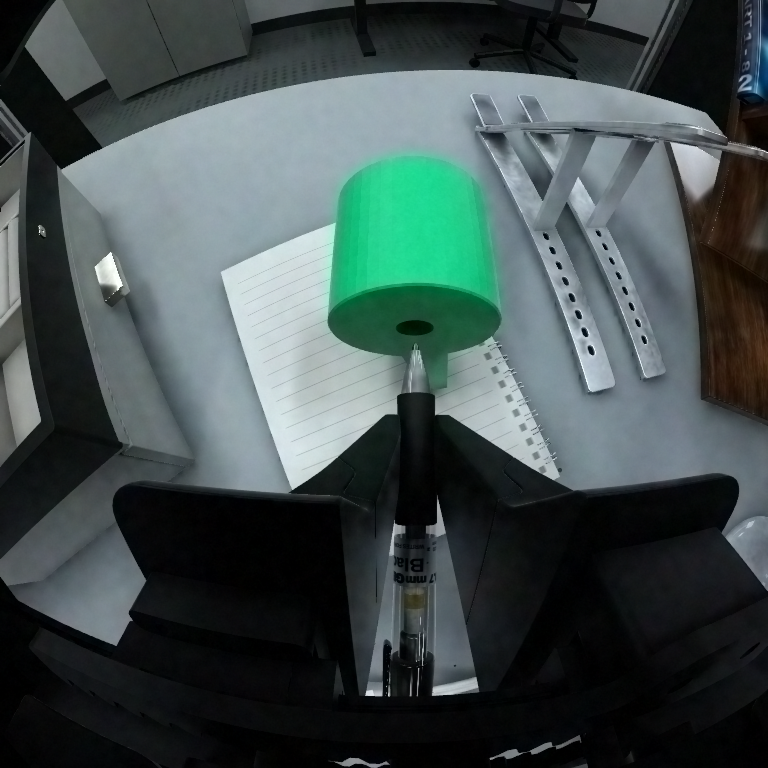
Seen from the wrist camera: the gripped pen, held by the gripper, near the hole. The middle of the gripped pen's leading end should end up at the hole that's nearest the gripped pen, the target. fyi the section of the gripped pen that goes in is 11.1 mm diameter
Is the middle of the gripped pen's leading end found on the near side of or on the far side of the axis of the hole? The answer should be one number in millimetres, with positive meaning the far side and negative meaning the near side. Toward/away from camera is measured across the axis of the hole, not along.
-5
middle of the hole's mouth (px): (414, 328)
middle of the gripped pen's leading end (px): (415, 342)
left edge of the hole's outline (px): (395, 328)
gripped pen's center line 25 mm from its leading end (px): (416, 424)
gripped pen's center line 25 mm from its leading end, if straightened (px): (416, 424)
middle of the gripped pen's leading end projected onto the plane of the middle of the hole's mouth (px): (415, 322)
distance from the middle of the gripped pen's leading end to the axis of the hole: 5 mm
